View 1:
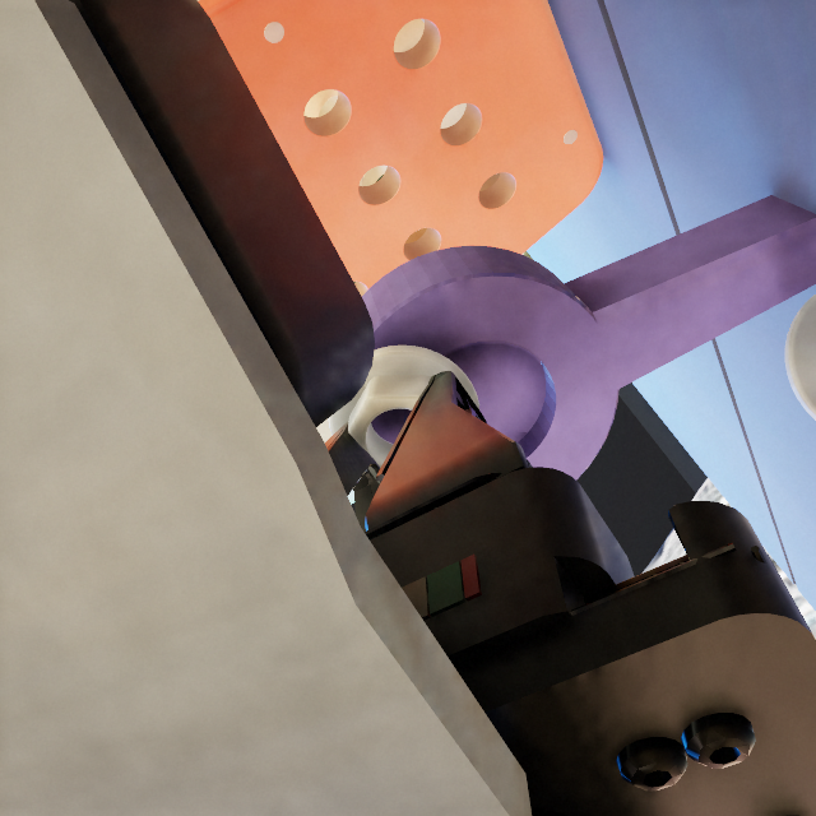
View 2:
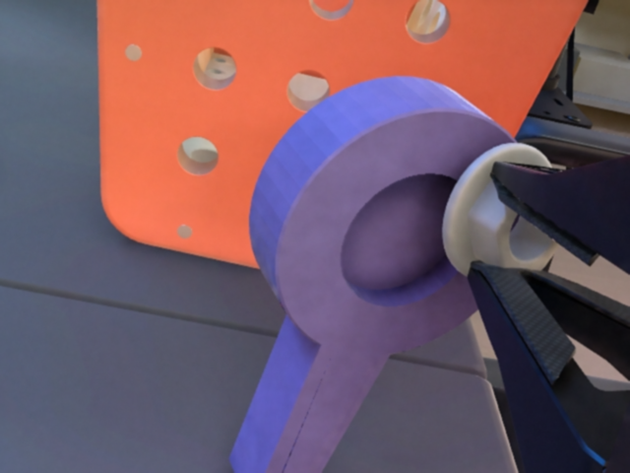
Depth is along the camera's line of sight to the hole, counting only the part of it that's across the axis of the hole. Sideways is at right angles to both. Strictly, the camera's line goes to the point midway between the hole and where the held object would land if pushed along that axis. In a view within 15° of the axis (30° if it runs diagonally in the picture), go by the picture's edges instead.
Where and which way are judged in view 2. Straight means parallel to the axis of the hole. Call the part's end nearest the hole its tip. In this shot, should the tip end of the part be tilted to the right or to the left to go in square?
It should be tilted to the right.

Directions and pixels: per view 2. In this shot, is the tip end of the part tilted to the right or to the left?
It's tilted to the left.

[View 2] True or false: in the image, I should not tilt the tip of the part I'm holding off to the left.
True

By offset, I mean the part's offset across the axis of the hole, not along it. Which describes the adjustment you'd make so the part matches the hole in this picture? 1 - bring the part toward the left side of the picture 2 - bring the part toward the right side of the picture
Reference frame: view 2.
1

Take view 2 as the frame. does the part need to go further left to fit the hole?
yes

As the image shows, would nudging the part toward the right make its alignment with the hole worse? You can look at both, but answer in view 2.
Yes
